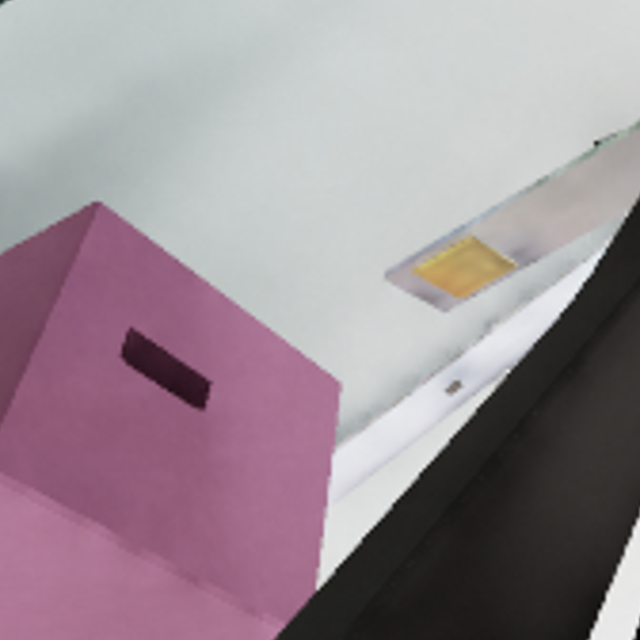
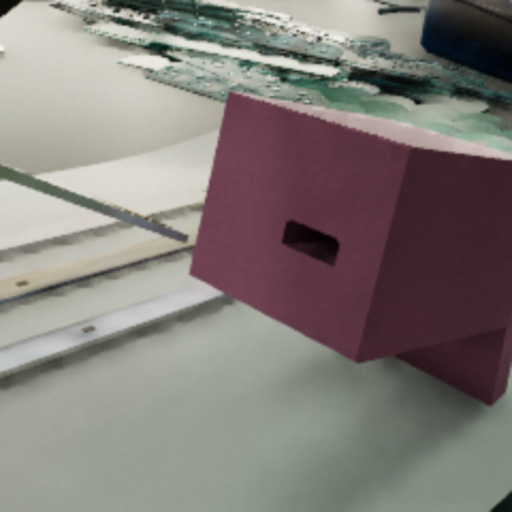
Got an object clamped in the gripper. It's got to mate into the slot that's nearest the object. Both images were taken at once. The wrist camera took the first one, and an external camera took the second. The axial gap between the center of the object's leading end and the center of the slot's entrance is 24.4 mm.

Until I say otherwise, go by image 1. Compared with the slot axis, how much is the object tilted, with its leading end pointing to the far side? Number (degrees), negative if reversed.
+21.1
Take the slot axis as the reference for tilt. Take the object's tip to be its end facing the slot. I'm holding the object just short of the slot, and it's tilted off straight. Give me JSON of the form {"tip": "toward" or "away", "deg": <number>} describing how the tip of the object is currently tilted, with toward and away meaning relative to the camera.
{"tip": "away", "deg": 21.1}
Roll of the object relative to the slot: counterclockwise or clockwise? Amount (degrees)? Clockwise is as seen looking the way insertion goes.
Counterclockwise, 0.2 degrees
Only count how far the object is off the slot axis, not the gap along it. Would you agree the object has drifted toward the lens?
No
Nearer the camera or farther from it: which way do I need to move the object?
Nearer the camera.
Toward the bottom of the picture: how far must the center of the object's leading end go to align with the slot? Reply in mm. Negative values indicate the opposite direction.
-6.4
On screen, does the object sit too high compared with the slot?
No
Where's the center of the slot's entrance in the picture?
(167, 370)
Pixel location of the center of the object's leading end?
(415, 291)
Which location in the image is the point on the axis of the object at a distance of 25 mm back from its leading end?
(574, 200)
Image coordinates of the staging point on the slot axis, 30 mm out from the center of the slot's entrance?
(415, 227)
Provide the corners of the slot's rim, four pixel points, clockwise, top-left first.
(129, 326), (212, 382), (203, 414), (117, 358)
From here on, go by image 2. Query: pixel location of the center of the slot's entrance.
(310, 241)
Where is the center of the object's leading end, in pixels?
(163, 229)
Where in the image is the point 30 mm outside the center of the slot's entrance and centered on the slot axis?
(168, 247)
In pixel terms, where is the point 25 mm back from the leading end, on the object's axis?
(48, 187)
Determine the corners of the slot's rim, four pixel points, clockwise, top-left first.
(287, 218), (340, 240), (334, 267), (281, 243)
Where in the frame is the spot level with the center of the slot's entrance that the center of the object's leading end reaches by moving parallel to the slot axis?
(275, 228)
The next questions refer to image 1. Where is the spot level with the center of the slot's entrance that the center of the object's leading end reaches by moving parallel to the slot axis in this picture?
(221, 405)
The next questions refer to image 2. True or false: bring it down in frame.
True
